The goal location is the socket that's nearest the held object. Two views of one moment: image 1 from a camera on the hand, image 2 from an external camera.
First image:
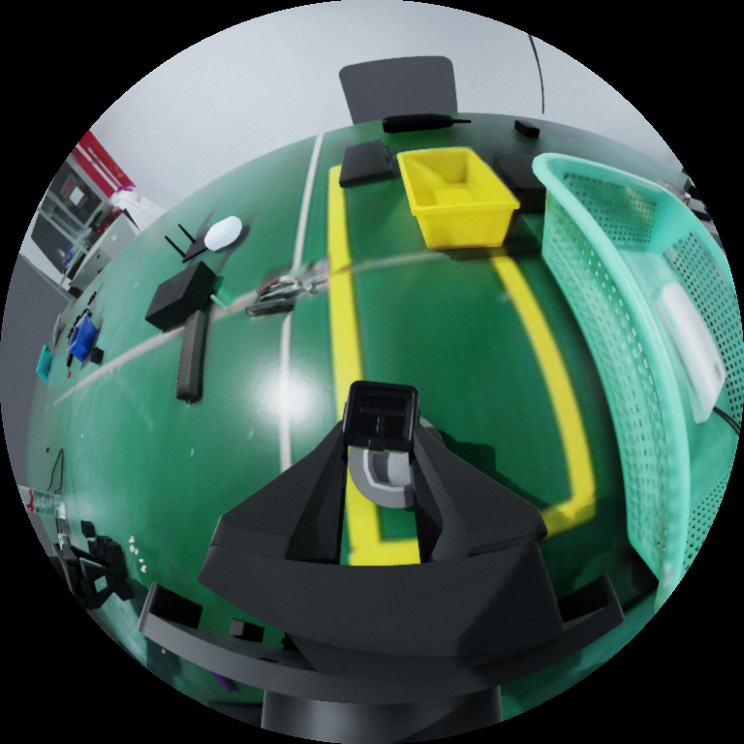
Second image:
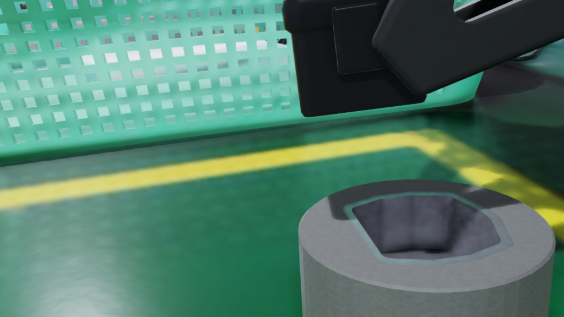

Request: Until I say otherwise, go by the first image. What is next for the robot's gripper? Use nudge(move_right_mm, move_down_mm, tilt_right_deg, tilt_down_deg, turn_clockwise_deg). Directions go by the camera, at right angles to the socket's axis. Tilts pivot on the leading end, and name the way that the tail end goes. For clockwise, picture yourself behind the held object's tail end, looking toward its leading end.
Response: nudge(3.0, 16.4, -8, 3, 0)
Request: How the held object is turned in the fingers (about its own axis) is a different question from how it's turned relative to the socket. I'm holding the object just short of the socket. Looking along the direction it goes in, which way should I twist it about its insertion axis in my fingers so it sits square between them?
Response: Counterclockwise
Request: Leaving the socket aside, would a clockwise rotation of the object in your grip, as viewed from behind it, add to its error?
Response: Yes
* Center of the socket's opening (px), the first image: (396, 459)
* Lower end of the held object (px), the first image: (382, 425)
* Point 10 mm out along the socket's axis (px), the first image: (394, 459)
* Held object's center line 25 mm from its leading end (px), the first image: (380, 413)
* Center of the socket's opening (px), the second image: (421, 223)
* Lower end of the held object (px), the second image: (357, 102)
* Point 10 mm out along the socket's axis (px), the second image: (422, 186)
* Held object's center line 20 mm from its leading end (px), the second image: (348, 11)
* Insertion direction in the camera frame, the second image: [0.06, 0.94, 0.33]
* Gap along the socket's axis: 33.4 mm
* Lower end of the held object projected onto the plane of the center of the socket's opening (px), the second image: (360, 236)
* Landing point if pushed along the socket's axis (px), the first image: (391, 433)
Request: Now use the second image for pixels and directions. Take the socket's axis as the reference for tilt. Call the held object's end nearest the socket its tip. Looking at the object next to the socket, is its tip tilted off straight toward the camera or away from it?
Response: Its tip is tilted off toward the camera.
